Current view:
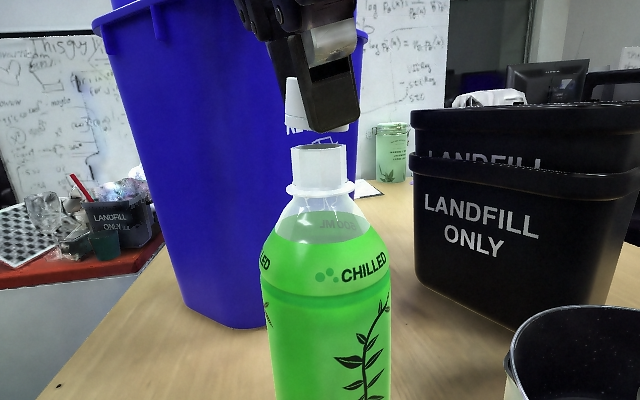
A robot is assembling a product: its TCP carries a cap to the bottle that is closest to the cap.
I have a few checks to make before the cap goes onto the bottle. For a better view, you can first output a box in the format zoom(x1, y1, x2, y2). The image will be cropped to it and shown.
zoom(260, 80, 360, 180)
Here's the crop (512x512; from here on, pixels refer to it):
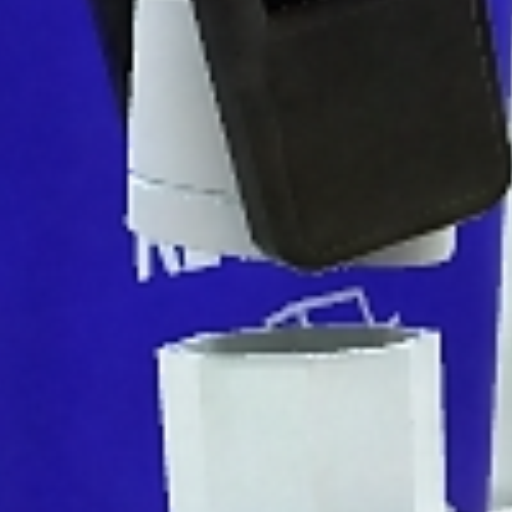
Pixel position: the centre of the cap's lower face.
[290, 240]
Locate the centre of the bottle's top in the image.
[299, 340]
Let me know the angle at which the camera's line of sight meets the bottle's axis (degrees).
83°
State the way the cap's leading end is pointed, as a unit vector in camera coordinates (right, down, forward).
[-0.08, 0.93, 0.36]
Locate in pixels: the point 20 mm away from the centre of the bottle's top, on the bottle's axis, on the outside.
[286, 103]
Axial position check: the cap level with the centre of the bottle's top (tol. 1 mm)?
no
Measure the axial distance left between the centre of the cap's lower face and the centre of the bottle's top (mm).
8.2 mm
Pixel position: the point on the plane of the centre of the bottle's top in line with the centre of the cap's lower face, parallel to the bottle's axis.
[294, 330]
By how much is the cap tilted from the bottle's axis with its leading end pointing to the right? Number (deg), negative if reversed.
-8
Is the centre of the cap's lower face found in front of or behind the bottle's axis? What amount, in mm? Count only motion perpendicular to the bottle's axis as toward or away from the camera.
Can't tell exactly from this view: probably between 1.0 mm in front and 16.0 mm behind. A closer look or another angle would help.
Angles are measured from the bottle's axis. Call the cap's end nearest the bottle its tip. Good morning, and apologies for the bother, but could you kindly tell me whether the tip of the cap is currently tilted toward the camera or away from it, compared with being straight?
Away
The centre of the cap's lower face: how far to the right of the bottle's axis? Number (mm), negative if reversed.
-0.4
